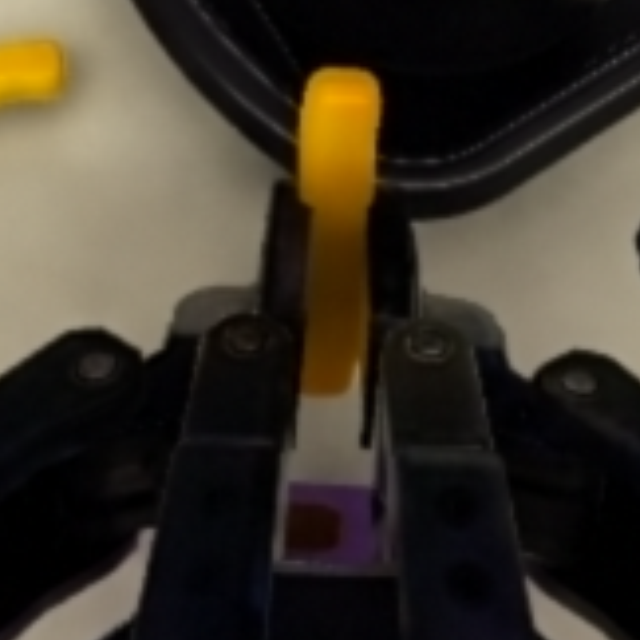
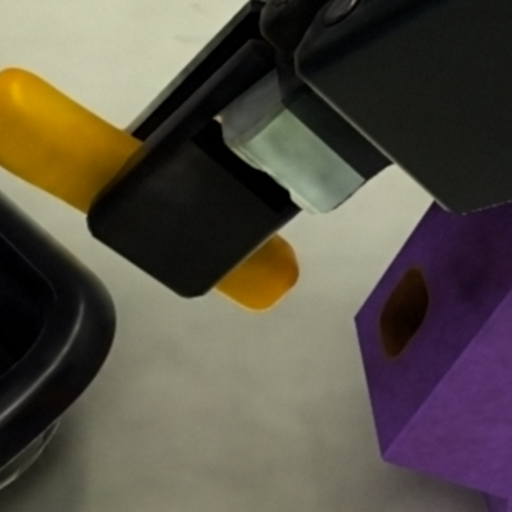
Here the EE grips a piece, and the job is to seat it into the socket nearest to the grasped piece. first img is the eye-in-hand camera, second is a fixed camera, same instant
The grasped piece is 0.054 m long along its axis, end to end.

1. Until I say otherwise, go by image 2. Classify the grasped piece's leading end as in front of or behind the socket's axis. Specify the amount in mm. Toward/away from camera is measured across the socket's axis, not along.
4.1 mm behind

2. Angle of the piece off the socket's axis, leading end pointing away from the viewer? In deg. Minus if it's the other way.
7

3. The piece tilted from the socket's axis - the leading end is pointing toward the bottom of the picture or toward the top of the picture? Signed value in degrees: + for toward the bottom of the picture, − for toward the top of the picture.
10

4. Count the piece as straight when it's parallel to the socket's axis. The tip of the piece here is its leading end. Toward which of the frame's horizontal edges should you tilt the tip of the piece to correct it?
Toward the top edge

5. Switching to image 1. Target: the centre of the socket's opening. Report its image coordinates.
(296, 525)

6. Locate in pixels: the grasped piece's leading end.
(319, 383)

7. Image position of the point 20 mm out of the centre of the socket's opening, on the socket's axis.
(306, 399)

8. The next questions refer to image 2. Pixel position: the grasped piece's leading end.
(284, 284)

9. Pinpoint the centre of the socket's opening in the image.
(403, 312)

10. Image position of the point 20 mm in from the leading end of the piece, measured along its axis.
(186, 223)

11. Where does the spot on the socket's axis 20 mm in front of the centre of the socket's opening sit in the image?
(301, 272)

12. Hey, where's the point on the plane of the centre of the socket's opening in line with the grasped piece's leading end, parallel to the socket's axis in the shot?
(387, 323)

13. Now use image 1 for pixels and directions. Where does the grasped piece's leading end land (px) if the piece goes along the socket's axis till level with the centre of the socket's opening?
(309, 511)
